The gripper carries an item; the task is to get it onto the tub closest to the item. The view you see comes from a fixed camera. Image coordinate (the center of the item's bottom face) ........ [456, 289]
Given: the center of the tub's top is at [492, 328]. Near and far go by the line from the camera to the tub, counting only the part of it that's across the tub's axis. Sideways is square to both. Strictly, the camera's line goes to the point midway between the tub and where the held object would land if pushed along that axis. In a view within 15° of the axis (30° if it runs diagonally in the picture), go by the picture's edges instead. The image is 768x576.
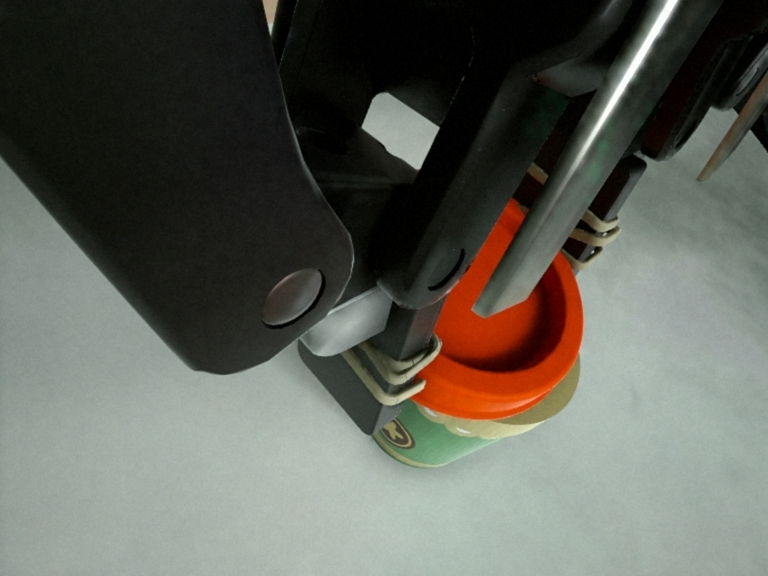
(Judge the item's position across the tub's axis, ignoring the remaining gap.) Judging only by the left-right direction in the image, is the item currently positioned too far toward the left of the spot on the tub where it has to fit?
Yes
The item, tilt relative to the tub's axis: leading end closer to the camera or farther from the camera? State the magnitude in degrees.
2° farther
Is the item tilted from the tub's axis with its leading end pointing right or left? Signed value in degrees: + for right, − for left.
-7
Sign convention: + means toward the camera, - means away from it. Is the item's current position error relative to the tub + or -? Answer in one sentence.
The error is +.
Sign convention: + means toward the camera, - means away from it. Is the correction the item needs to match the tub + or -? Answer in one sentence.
The correction is -.
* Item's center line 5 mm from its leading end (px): [468, 276]
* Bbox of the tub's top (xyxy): [399, 252, 580, 424]
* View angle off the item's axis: 42°
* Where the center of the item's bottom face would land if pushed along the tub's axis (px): [426, 329]
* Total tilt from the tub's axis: 7°
